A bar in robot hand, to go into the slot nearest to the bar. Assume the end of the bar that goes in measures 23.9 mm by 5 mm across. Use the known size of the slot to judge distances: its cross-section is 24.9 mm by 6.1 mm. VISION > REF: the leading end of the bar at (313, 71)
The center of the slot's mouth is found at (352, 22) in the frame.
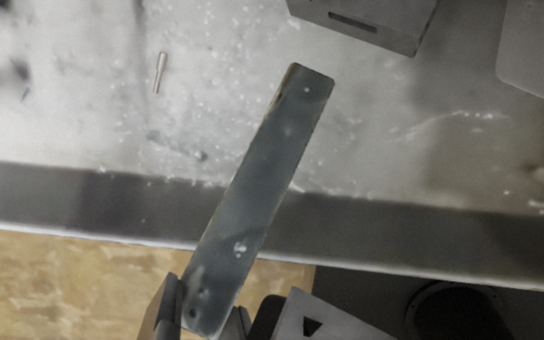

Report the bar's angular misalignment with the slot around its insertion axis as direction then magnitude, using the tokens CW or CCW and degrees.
CW 6.6

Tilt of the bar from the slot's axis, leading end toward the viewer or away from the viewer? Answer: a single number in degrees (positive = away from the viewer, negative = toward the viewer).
0.8

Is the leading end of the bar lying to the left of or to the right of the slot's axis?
left

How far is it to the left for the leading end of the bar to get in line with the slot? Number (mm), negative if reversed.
-6.2

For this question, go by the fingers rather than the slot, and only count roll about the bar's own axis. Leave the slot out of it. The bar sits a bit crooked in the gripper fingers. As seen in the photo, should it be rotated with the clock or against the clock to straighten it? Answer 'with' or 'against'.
with

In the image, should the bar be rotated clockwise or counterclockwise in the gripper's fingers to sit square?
clockwise

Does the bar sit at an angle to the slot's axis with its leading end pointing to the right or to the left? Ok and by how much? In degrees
left, 0.7 degrees

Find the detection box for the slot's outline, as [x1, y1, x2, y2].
[328, 12, 377, 34]

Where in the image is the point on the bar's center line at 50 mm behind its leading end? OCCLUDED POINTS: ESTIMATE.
(267, 167)

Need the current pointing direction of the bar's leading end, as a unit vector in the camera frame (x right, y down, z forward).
[0.43, -0.90, 0.07]

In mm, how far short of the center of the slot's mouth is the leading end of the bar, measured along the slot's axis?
28.7 mm

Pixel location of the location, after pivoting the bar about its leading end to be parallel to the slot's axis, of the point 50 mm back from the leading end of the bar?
(266, 167)

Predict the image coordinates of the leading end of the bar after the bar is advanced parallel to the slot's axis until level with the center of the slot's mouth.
(340, 17)
